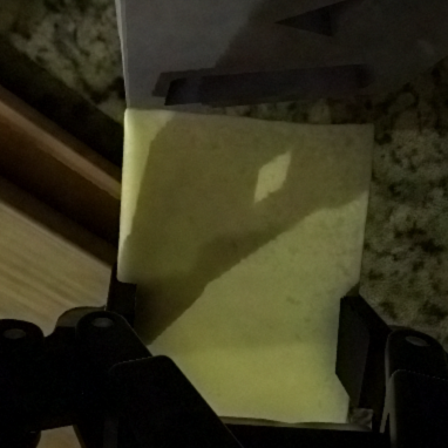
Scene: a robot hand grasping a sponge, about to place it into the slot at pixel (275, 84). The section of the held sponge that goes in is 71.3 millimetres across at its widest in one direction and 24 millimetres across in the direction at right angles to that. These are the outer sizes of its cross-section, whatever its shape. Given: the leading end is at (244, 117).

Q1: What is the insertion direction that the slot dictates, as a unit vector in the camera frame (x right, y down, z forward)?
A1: [-0.10, -0.98, 0.17]
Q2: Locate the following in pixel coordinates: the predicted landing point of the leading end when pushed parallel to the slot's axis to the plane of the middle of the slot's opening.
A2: (237, 71)
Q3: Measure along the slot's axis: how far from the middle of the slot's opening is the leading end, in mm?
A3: 15 mm
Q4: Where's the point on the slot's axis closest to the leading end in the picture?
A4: (281, 126)
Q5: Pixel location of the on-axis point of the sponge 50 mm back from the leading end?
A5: (232, 283)
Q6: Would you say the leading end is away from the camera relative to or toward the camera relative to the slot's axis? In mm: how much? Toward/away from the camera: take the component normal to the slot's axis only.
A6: Toward, 18 mm
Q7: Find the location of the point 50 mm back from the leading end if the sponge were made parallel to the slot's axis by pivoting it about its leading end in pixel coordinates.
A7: (267, 288)
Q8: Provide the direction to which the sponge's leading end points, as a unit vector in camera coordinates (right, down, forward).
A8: [0.06, -1.00, -0.05]
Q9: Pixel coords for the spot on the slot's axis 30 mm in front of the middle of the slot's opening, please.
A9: (288, 172)
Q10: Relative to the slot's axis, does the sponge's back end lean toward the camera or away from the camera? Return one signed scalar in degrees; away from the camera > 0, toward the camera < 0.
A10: +10
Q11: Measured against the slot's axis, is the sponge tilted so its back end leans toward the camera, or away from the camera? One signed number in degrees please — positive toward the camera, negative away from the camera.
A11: -10
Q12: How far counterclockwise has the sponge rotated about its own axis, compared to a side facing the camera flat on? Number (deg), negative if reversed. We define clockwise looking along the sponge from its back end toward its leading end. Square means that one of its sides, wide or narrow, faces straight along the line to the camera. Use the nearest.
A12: -10
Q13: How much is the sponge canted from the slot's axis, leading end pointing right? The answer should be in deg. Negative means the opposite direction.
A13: +12
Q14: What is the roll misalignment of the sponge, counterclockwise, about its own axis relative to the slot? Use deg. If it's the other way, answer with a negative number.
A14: +2
